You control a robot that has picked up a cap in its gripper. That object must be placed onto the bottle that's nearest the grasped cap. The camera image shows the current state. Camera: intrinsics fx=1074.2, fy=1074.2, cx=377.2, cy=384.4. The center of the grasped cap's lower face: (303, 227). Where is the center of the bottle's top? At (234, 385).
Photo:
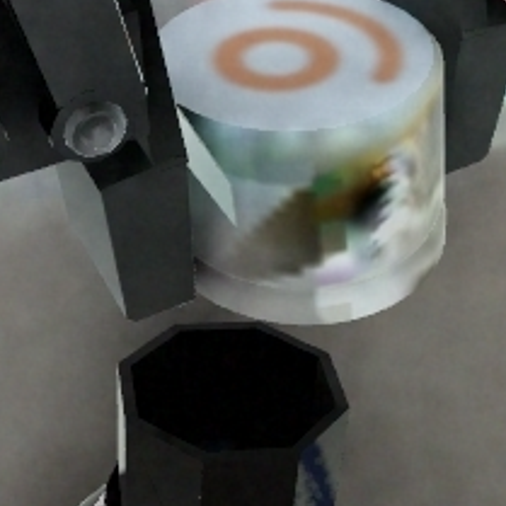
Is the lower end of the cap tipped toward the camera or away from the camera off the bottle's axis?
Away

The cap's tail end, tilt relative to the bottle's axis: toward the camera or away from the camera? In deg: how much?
Toward, 9°

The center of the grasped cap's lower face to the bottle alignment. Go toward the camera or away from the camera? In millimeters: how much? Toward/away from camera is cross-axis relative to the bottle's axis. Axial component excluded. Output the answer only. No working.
Toward, 8.7 mm

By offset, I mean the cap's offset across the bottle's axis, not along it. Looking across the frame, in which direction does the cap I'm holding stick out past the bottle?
To the right.

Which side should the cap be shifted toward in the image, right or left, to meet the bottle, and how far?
Left, 6.1 mm

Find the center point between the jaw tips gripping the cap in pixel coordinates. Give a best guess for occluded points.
(287, 177)

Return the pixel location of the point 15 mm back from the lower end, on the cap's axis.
(296, 107)

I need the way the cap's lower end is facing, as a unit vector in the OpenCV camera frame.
[-0.01, 0.69, 0.72]

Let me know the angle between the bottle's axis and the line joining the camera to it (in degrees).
52°

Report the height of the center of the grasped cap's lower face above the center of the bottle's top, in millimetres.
15.9 mm

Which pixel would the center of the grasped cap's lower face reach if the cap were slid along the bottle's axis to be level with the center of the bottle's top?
(291, 345)

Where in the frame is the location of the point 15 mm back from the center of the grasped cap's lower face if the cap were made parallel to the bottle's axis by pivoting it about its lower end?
(317, 98)

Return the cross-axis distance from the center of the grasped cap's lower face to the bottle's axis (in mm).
10.6 mm
